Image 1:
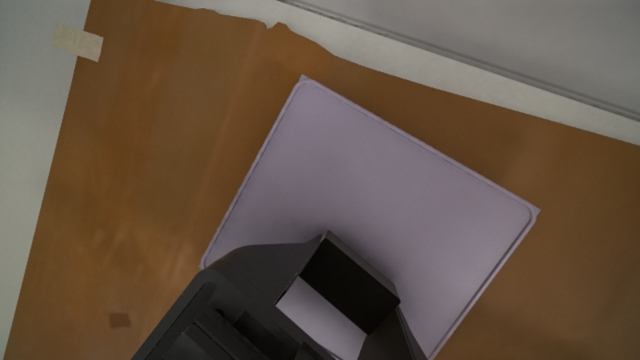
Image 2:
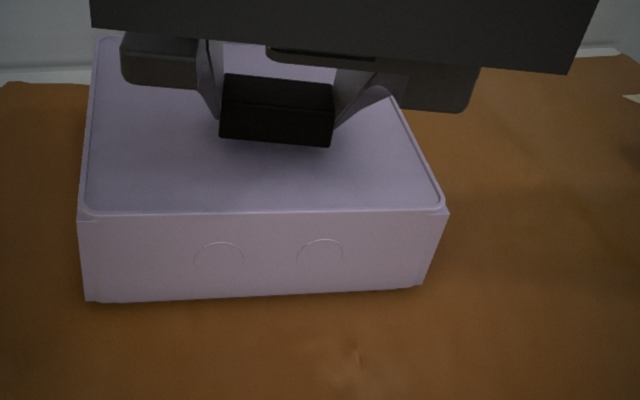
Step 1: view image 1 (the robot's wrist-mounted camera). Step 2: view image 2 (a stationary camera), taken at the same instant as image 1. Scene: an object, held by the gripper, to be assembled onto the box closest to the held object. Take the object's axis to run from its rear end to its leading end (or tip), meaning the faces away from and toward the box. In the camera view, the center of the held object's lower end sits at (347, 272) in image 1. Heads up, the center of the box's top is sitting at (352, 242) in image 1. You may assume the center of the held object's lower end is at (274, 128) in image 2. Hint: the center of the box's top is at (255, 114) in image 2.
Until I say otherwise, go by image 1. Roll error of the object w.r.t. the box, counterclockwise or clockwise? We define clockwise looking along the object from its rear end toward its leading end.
clockwise
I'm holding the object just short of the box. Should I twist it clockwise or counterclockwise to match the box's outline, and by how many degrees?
Counterclockwise, 8.4 degrees.
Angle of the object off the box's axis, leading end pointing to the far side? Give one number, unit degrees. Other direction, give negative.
1.4
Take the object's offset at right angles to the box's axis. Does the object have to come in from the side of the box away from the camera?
Yes
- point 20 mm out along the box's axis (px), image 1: (352, 254)
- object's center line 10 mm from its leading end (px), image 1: (347, 279)
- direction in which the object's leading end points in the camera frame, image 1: [0.12, -0.06, 0.99]
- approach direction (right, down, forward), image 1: [0.13, -0.08, 0.99]
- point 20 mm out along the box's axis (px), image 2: (259, 78)
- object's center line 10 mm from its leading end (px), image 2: (276, 110)
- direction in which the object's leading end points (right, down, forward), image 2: [-0.15, 0.76, 0.63]
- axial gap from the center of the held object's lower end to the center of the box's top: 3.2 mm
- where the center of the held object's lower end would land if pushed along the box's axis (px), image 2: (273, 134)
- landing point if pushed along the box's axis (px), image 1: (347, 269)
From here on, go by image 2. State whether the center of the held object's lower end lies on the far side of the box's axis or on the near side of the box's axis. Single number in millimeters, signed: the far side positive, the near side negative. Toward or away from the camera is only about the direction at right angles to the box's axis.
-14.3
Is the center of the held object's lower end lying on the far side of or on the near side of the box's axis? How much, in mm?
near side, 14.3 mm
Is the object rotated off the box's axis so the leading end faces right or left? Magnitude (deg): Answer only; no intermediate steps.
right, 0.5°
